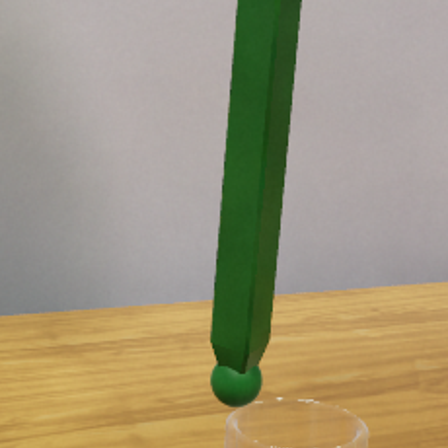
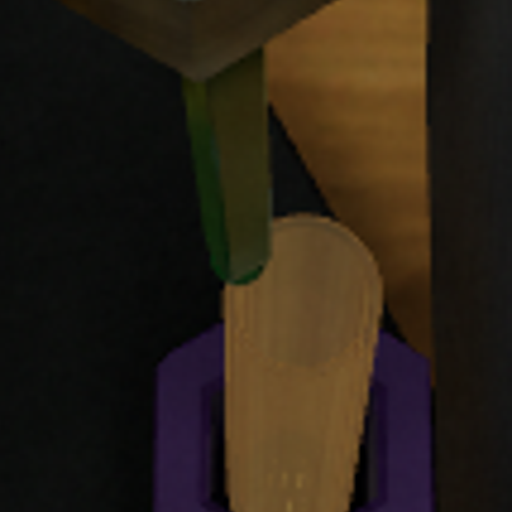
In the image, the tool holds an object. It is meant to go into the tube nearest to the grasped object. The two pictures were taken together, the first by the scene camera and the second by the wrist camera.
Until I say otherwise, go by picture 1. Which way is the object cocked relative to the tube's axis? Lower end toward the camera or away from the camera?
away
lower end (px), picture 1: (234, 404)
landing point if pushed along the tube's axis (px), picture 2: (239, 264)
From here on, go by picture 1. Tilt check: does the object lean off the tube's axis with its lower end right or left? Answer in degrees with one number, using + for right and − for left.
-3
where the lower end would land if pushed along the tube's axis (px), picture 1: (233, 420)
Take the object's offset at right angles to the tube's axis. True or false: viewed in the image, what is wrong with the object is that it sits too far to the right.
False
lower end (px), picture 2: (239, 259)
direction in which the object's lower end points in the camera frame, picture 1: [-0.08, 0.97, 0.21]
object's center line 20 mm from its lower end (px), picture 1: (253, 185)
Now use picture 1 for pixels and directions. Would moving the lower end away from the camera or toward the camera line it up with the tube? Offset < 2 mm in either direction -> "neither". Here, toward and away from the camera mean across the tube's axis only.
neither
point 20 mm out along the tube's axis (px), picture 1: (308, 199)
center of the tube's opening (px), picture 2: (303, 295)
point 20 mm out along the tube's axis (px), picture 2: (308, 225)
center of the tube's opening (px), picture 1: (297, 422)
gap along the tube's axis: 1.5 mm
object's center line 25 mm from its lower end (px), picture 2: (235, 206)
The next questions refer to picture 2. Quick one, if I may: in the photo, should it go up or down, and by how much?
Down, 2.4 mm
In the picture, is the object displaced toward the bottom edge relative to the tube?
No
